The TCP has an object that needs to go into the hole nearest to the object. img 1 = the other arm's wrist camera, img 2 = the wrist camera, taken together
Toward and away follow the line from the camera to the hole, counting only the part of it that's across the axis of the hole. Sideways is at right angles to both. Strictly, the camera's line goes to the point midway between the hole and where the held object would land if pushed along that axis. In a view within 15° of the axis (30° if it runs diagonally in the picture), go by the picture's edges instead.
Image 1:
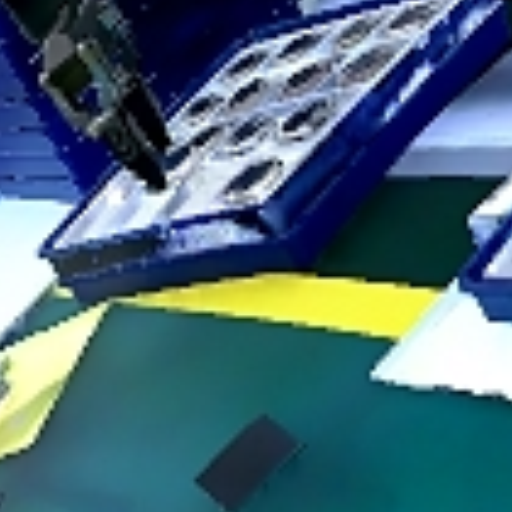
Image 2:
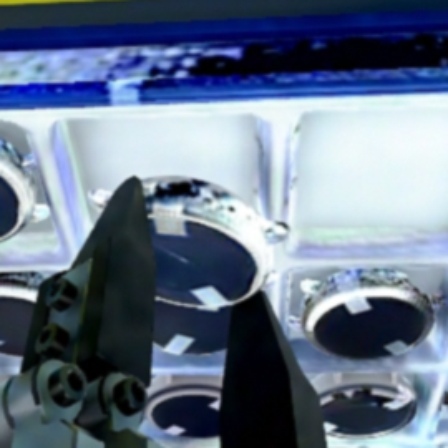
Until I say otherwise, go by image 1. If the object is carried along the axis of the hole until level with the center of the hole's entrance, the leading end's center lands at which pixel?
[184, 199]
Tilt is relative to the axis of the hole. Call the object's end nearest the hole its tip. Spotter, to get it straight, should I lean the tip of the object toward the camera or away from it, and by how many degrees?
Toward the camera, 5°
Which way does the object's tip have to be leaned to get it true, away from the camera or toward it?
Toward
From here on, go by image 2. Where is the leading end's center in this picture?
[189, 224]
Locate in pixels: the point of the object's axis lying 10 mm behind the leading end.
[182, 256]
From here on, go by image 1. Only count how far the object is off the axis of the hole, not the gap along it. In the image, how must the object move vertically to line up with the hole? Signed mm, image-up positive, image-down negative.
+10.1 mm
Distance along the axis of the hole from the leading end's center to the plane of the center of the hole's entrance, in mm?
17.4 mm
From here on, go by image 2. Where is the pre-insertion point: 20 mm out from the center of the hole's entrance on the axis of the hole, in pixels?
[159, 249]
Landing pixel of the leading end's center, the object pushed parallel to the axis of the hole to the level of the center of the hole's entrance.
[192, 176]
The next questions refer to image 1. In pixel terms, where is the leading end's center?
[172, 178]
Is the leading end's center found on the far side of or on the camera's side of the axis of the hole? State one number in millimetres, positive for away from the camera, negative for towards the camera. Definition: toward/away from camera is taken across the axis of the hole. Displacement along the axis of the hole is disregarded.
3.0
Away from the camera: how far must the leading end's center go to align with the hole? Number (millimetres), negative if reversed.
-3.0
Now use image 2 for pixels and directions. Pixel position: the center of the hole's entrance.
[165, 193]
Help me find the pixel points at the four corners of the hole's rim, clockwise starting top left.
[44, 118], [267, 112], [266, 256], [82, 257]
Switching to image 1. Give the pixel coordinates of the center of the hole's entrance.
[197, 191]
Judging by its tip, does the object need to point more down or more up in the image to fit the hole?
up
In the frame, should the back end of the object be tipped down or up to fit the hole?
down
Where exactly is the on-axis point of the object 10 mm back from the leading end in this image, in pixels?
[167, 165]
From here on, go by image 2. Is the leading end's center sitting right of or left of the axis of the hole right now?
right
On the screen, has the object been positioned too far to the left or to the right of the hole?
It has been positioned too far to the right.
